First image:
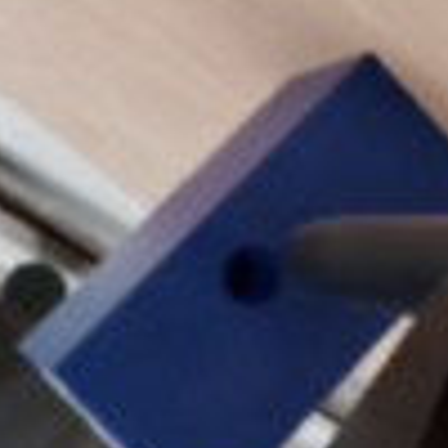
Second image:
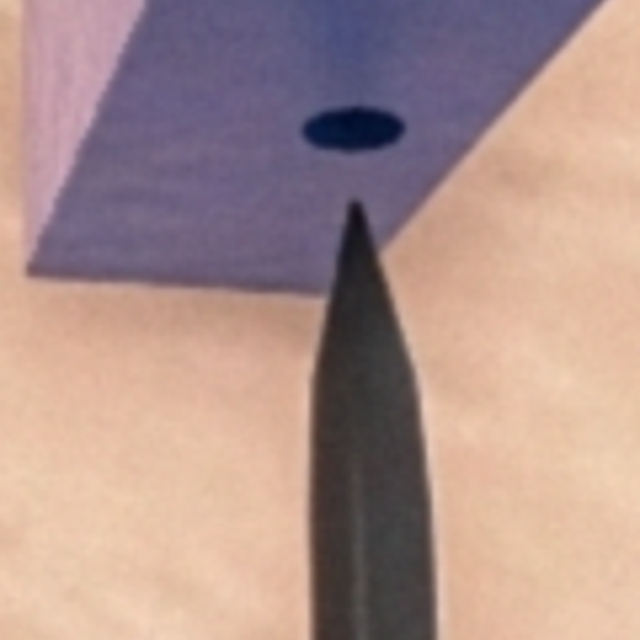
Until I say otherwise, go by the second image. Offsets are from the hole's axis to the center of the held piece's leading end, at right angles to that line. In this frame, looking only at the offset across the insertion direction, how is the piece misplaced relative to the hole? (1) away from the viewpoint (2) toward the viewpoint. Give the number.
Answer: 1
